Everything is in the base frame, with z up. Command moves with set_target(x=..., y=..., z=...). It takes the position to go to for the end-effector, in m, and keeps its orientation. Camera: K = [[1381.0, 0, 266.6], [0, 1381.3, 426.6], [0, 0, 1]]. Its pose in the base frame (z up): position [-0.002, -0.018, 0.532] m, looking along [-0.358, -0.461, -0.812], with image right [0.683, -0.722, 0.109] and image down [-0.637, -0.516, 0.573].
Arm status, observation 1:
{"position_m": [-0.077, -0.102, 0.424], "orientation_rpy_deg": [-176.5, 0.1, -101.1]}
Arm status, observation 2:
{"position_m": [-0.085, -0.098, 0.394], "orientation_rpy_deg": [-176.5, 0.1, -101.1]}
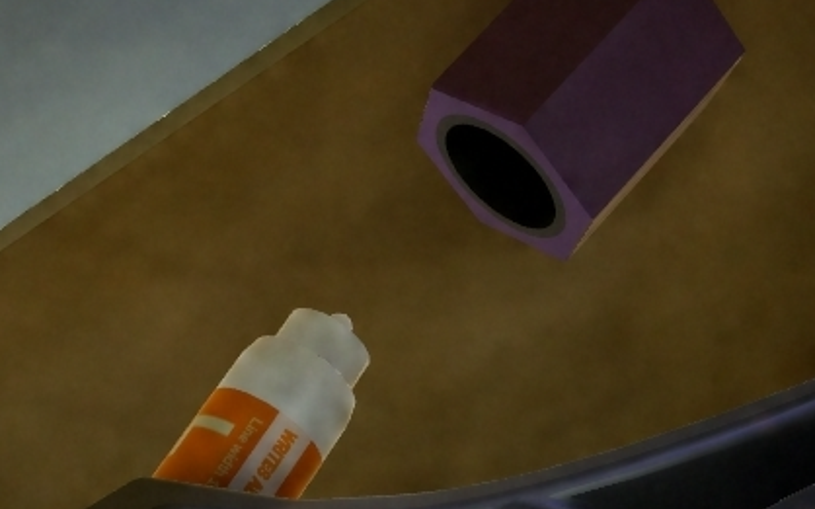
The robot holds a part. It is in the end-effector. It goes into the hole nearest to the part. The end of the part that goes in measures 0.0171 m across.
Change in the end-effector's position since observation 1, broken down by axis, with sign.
[-0.008, 0.004, -0.030]
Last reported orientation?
[-176.5, 0.1, -101.1]
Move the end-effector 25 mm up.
set_target(x=-0.085, y=-0.098, z=0.419)
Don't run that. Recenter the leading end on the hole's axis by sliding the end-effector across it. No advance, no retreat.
set_target(x=-0.091, y=-0.105, z=0.387)
